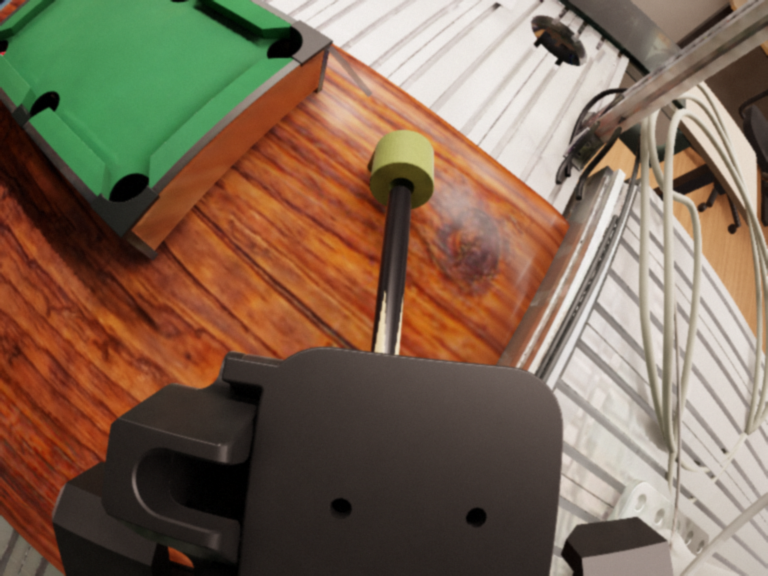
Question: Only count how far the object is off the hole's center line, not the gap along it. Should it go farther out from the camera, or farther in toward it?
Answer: Farther out from the camera, 3 mm.
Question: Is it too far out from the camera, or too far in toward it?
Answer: Too far in toward the camera, 3 mm.
